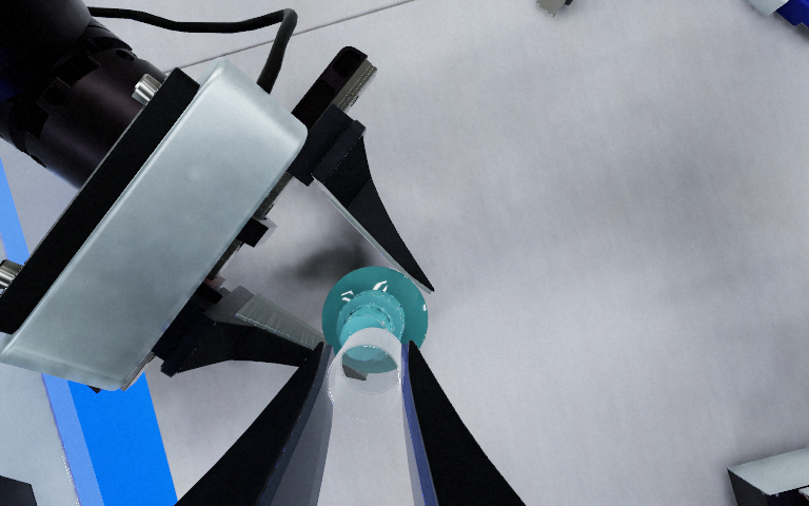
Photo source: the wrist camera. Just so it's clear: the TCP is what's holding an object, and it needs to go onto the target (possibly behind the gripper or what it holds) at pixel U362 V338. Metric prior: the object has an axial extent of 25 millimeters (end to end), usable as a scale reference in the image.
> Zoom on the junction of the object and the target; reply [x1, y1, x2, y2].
[310, 280, 460, 430]
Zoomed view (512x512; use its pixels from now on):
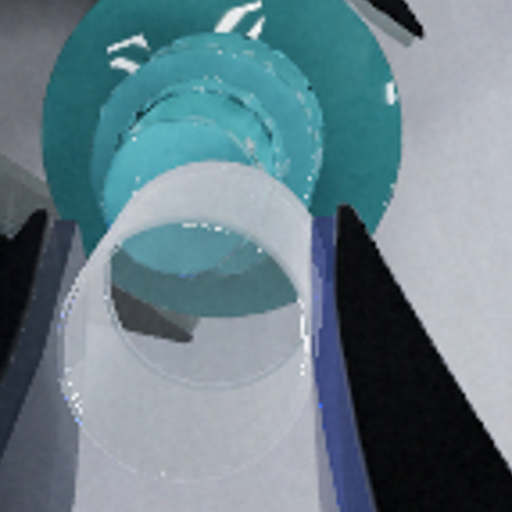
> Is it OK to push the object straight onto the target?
No. Move the object 3.4 mm left and 6.6 mm up in the image. Then slide it straight on.
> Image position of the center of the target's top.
(179, 197)
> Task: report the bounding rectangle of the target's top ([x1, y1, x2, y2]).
[102, 118, 256, 277]
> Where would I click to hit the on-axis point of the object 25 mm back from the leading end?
(185, 350)
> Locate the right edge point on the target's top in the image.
(258, 198)
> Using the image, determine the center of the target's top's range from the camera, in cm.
13.1 cm
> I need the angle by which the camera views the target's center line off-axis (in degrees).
12.1°
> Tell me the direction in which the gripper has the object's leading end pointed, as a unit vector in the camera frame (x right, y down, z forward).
[0.01, 0.05, 1.00]
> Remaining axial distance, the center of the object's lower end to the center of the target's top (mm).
Can't tell exactly from nearly end-on: probably 0 to 6 mm. A side view would help.
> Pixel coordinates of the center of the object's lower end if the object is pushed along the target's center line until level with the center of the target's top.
(216, 270)
